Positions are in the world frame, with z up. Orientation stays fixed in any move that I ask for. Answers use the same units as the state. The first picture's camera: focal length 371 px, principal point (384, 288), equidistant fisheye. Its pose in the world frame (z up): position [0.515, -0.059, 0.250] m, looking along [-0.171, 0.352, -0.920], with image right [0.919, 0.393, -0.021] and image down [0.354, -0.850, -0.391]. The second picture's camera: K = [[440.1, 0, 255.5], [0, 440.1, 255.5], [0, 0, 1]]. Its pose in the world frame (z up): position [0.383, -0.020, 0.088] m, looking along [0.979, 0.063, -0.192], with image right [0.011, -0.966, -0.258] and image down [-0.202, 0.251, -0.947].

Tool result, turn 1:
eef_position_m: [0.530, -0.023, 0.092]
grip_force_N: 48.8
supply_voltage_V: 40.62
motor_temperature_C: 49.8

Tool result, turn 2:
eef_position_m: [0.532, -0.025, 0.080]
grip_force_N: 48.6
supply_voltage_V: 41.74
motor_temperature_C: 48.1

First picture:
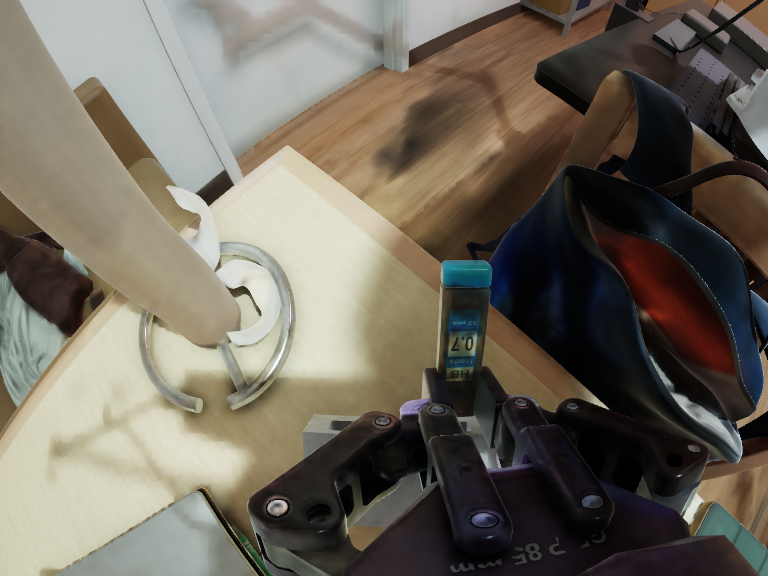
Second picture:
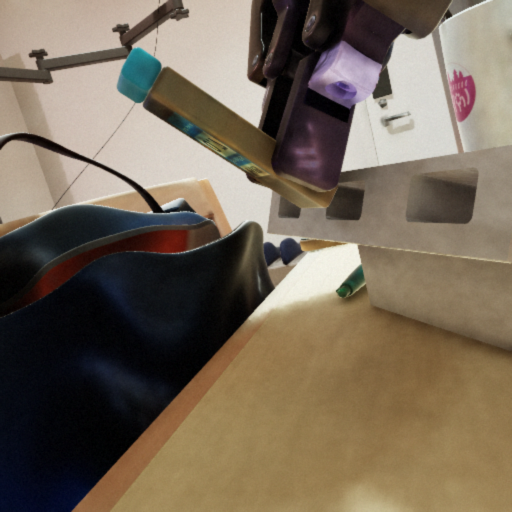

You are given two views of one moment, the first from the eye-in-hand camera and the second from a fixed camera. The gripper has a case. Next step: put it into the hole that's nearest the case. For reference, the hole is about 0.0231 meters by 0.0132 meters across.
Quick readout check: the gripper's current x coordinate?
0.532
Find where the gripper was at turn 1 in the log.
[0.530, -0.023, 0.092]
